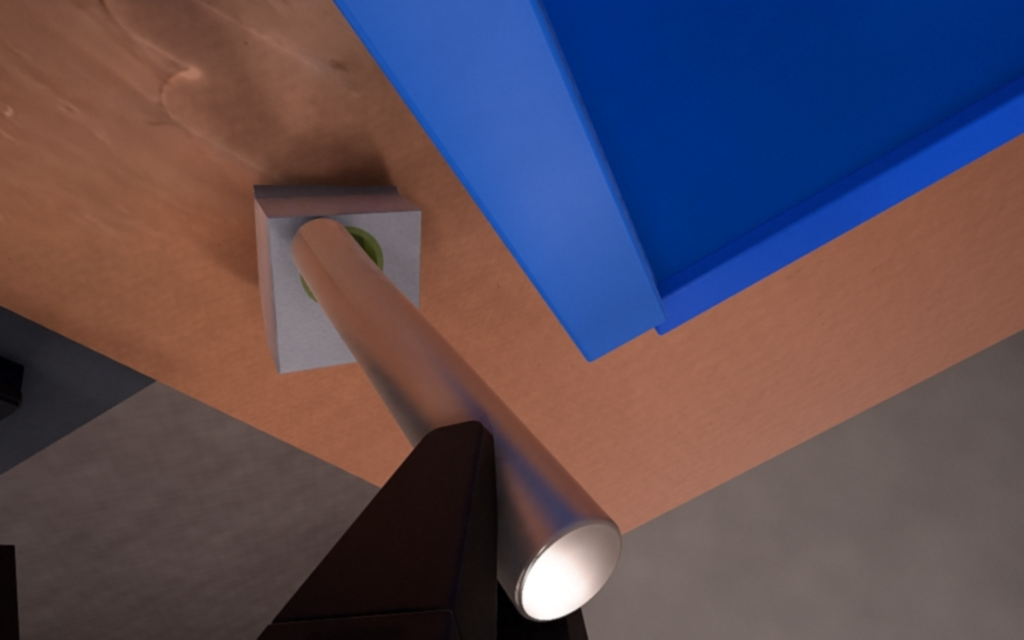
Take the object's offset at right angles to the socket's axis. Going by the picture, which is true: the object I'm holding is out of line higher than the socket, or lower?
higher
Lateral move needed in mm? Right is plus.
7.7 mm
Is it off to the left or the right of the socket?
left
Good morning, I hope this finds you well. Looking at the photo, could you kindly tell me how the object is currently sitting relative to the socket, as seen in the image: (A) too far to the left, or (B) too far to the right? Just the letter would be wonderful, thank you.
A
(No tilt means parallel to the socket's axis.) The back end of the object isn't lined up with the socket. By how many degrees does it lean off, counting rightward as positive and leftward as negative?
+2°
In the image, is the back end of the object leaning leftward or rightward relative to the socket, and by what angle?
Rightward, 2°
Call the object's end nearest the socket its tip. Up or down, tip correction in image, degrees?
Down 3°
